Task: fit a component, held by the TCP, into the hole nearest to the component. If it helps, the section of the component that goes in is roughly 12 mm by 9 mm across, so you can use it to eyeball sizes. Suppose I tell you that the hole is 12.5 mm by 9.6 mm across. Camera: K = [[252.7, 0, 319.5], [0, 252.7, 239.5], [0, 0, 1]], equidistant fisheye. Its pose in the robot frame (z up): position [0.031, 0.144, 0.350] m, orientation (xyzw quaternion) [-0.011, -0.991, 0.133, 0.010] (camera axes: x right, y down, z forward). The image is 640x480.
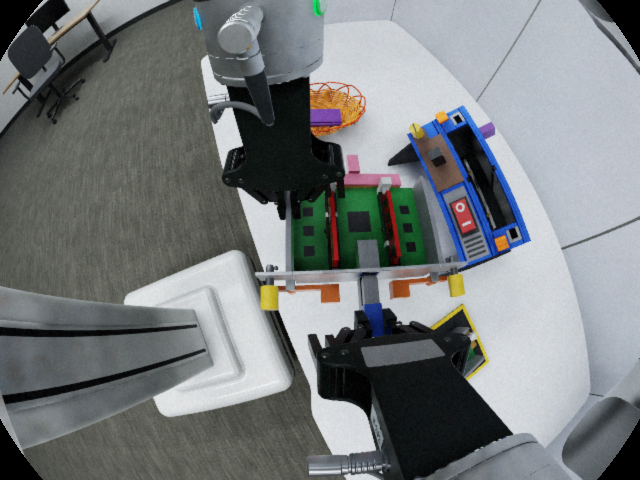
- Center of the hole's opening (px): (368, 274)
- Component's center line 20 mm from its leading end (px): (371, 300)
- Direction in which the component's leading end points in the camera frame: [-0.04, -0.93, 0.37]
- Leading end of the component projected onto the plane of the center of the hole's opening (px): (368, 273)
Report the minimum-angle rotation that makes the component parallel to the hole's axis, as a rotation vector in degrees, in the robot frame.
[-1, 0, 0]
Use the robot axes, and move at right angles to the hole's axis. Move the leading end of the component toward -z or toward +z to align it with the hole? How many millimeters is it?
Hard to tell from this view: probably between 9.0 mm -z and 3.0 mm +z. I'd look again from closer, or from another side.
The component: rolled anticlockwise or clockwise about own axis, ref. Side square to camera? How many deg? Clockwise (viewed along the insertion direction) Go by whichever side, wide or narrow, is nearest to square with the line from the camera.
Can't tell exactly from this view: somewhere between 21° clockwise and 11° anticlockwise. I'd look again from closer, or from another side.
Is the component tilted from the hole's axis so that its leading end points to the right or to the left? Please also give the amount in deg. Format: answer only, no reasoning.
0°
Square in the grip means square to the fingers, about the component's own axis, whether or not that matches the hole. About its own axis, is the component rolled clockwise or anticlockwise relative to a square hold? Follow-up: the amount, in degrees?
Can't tell exactly from this view: somewhere between 5° clockwise and 27° anticlockwise. A closer look or another angle would help.
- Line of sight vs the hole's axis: 78°
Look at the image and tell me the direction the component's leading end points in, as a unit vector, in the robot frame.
[0.01, -0.99, -0.11]
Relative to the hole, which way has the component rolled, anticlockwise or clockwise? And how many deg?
Hard to tell from this view: somewhere between 13° clockwise and 19° anticlockwise. A closer look or another angle would help.
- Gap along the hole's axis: 2.7 mm
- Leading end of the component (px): (369, 276)
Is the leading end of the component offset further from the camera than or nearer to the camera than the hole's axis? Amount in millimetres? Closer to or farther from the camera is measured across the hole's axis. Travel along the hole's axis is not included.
Unclear from this view: somewhere between 16.0 mm nearer and 1.0 mm further. A closer look or another angle would help.
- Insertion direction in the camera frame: [-0.04, -0.94, 0.35]
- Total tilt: 1°
